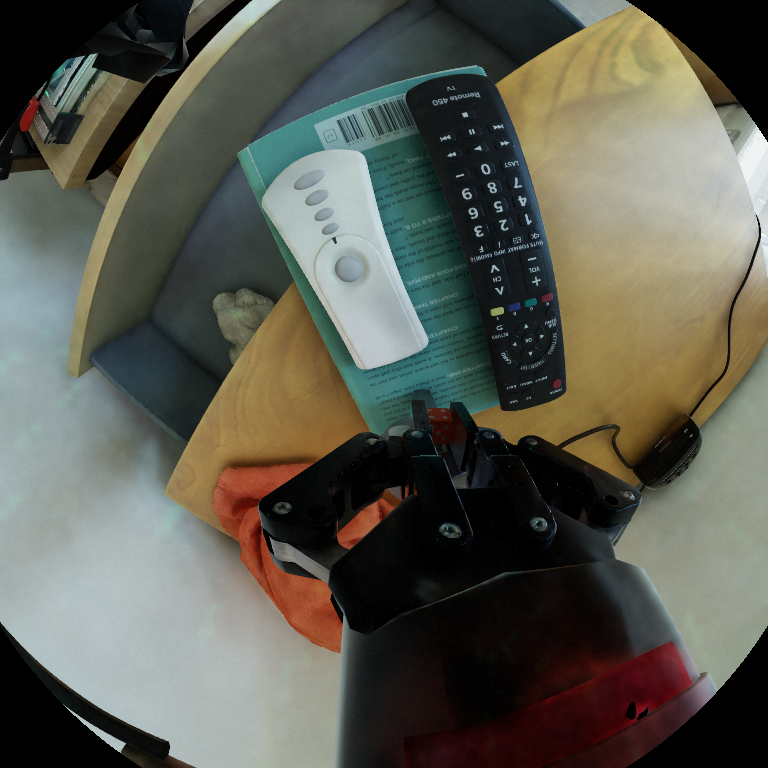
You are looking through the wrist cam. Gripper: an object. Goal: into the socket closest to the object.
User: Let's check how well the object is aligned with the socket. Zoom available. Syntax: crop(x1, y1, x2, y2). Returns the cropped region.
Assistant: crop(400, 380, 500, 480)
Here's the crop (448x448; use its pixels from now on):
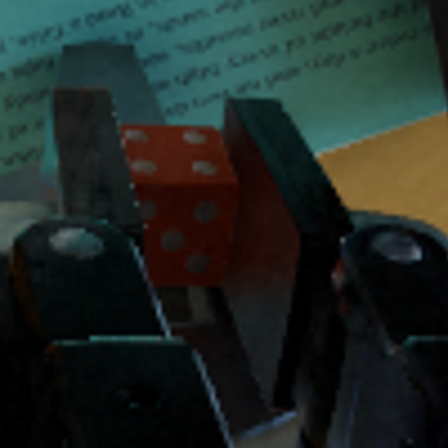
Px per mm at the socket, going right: 8.0
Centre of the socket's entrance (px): [137, 279]
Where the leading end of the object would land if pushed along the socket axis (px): [154, 271]
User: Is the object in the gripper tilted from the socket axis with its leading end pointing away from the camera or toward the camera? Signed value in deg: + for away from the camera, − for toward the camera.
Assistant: -6
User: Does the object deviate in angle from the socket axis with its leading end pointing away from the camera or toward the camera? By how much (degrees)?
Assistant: Toward, 6°
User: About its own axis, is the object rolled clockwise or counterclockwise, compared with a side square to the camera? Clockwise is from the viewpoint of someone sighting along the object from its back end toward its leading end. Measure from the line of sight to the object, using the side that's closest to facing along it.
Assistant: Counterclockwise
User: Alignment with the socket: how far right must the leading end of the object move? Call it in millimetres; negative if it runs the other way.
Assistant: -2
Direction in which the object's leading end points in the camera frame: [-0.04, 0.91, 0.42]
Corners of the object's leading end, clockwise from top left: [91, 220], [203, 223], [222, 289], [103, 287]
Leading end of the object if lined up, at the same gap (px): [138, 262]
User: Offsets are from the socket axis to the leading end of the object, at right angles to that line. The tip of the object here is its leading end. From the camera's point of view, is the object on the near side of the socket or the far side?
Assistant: The far side.
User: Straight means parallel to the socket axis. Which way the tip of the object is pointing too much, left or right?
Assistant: It points too much to the left.
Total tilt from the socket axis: 7°
